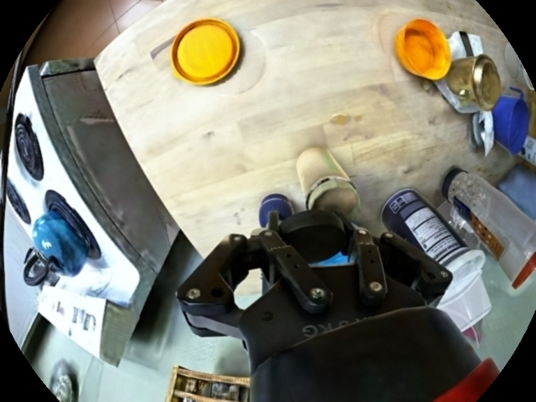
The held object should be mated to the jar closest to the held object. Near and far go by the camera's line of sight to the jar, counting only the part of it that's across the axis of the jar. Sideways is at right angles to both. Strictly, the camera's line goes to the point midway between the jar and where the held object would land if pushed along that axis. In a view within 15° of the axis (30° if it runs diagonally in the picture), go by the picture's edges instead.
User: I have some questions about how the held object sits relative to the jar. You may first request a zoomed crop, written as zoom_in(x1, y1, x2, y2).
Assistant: zoom_in(240, 140, 430, 330)
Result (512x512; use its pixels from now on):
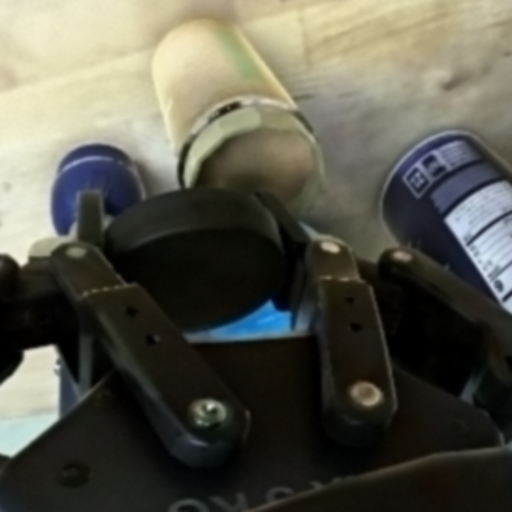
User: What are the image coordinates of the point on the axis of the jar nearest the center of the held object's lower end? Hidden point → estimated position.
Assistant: (276, 229)
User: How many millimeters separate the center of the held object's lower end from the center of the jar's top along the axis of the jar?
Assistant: 21 mm
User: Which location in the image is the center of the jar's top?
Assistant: (258, 185)
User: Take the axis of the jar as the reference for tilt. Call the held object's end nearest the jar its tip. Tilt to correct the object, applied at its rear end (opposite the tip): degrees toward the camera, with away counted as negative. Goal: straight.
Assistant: 9.3°
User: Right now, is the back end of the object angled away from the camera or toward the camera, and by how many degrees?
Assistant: Away from the camera, 9.3 degrees
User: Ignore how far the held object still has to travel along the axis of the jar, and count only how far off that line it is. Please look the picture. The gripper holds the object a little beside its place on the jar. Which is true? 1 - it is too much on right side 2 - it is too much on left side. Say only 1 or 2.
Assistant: 2
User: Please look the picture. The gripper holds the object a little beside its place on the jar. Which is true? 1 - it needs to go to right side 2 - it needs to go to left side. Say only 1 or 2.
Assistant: 1
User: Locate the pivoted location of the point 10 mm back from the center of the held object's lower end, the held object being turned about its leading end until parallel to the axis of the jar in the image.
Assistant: (193, 275)
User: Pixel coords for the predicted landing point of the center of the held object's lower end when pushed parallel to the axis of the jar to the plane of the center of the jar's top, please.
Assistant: (179, 204)
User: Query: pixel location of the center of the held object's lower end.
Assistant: (188, 249)
